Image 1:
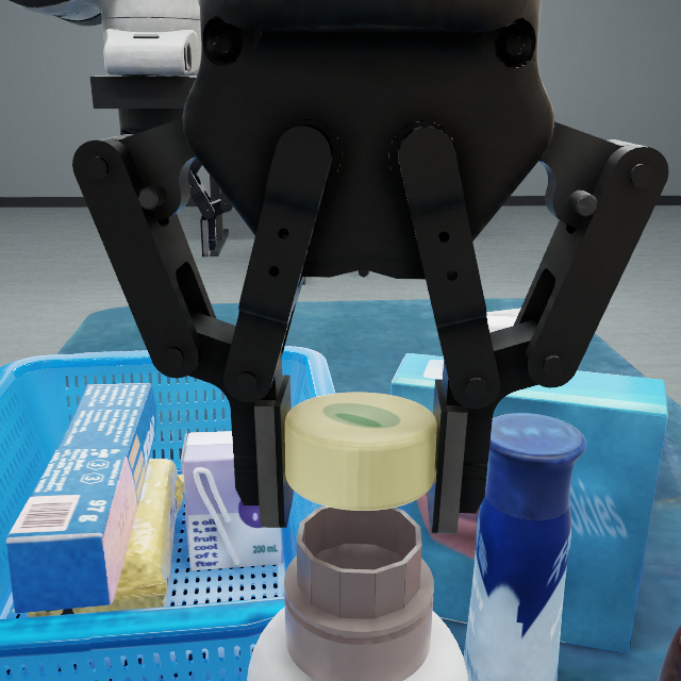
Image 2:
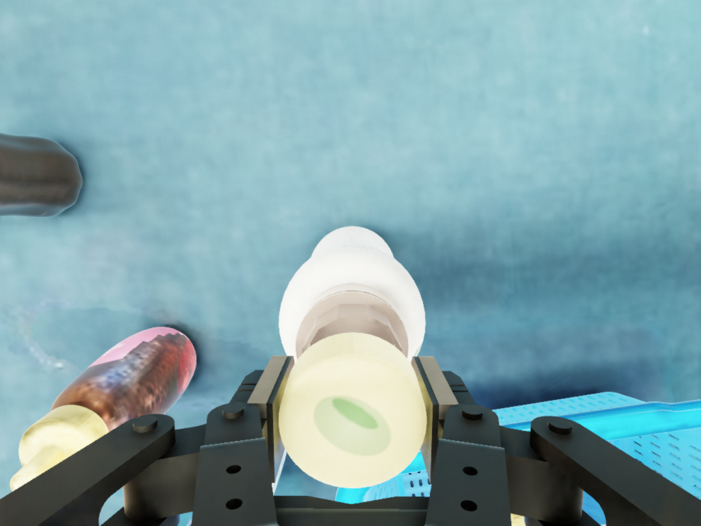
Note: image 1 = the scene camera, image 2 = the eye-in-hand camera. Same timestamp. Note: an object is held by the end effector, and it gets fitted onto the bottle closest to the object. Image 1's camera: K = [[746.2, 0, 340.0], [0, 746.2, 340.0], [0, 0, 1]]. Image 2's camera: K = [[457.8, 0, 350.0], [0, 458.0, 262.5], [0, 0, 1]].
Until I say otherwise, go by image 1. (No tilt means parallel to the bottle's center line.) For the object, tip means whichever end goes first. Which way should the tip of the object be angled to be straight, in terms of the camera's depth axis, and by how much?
Away from the camera, 5.1°
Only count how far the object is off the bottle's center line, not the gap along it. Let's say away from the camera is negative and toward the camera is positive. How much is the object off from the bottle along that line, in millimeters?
-4.2 mm
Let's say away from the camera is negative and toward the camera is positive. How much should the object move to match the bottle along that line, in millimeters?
+4.2 mm
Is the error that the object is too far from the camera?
Yes
